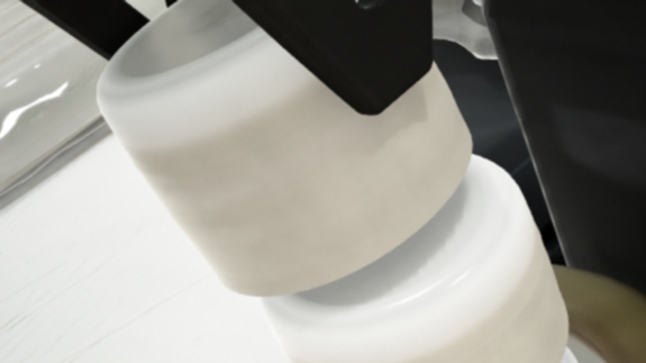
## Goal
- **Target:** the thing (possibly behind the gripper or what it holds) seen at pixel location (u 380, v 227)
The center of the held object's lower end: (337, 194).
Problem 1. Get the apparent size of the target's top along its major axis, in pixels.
274 px

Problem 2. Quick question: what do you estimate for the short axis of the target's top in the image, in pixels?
150 px

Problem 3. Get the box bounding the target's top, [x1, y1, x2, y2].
[256, 146, 512, 326]

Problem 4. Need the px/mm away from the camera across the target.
3.0

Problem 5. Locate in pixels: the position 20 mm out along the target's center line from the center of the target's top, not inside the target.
(337, 138)

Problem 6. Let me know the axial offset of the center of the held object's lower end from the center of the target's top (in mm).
6 mm

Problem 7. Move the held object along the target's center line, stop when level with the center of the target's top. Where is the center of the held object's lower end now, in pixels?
(350, 220)

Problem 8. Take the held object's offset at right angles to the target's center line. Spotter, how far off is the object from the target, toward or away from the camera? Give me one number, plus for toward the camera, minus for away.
-7 mm

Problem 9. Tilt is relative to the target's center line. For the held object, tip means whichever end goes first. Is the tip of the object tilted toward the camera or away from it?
toward

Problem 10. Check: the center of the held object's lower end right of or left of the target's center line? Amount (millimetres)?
left, 4 mm

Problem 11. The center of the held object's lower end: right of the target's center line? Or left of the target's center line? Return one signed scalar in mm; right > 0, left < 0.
-4

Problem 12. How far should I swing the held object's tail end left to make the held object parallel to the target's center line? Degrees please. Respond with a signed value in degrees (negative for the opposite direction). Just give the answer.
-4

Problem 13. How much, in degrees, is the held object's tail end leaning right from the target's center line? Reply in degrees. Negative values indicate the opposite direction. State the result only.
-4
